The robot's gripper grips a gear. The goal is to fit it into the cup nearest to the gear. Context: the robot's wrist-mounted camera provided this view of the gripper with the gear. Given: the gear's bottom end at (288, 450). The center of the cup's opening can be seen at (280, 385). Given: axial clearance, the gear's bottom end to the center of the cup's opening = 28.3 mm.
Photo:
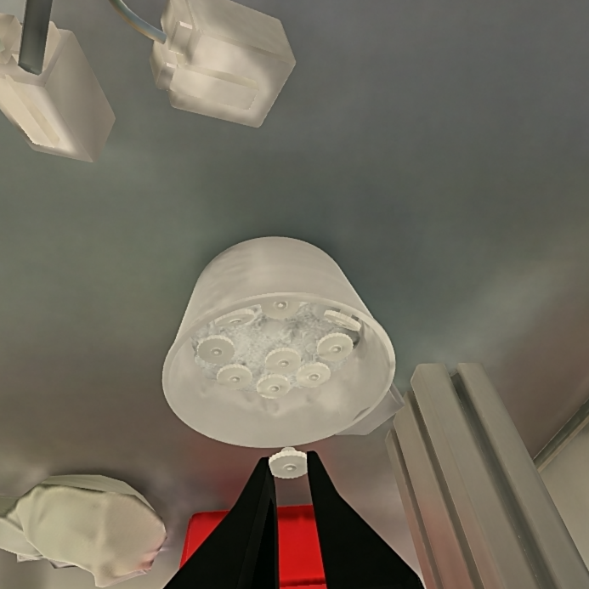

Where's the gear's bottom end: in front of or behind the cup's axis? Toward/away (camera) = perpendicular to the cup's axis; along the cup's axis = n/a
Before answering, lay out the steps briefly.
Leading end at (288, 450), cup at (280, 385)
Gap along the axis ≈ 28.3 mm
Pushed straight in, it lands at (281, 391)
Its miss has a component of 5.6 px away from the viewer
Scale that way ≈ 1.55 px/mm
Offset = 5.6 / 1.55 = 3.6 mm
Answer: behind

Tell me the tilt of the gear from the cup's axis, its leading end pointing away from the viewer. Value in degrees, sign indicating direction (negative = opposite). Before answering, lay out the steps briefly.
Leading end at (288, 450)
10 mm back along its center line: (290, 474)
If it were straight, that would be at (291, 474)
The difference has a component of 0.3 px toward the viewer
At about 1.38 px/mm, that's 0.3 / 1.38 = 0.2 mm
Its rear end leans asin(0.2 / 10) = 1° that way, so its leading end points away from the viewer
Answer: 1

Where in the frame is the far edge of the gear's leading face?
(288, 454)

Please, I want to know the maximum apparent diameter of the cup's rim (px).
221 px

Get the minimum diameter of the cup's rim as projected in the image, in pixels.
142 px

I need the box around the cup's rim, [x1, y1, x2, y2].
[170, 302, 388, 445]

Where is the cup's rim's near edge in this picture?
(271, 302)

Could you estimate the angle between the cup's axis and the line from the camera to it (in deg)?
51°

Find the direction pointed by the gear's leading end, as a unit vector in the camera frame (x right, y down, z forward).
[-0.06, -0.73, 0.68]

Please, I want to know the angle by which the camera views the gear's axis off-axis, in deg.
57°
